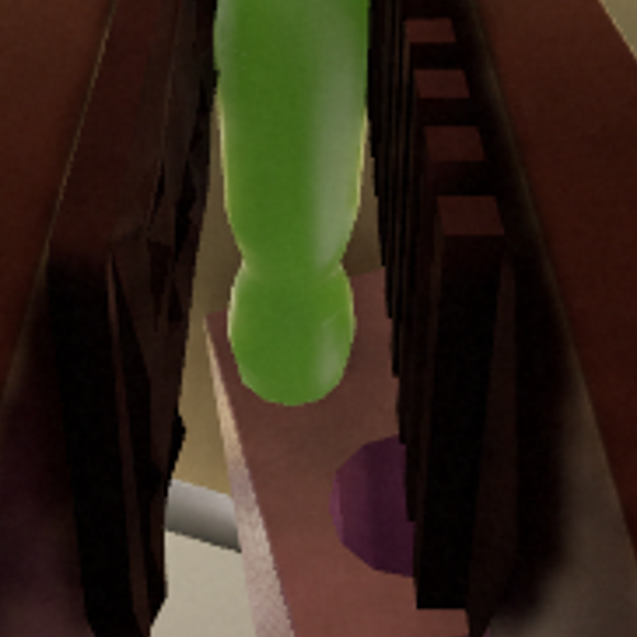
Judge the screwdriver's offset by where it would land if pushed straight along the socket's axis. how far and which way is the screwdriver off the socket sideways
8 mm left
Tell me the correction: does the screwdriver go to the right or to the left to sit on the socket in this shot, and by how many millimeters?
To the right, 8 millimeters
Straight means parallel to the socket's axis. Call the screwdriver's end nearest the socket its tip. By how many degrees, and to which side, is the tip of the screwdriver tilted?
5.5° to the left
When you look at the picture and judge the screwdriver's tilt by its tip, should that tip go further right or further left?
The tip should go further right.
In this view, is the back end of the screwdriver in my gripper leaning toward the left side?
No
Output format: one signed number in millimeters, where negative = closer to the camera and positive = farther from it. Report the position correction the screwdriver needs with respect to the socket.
-8
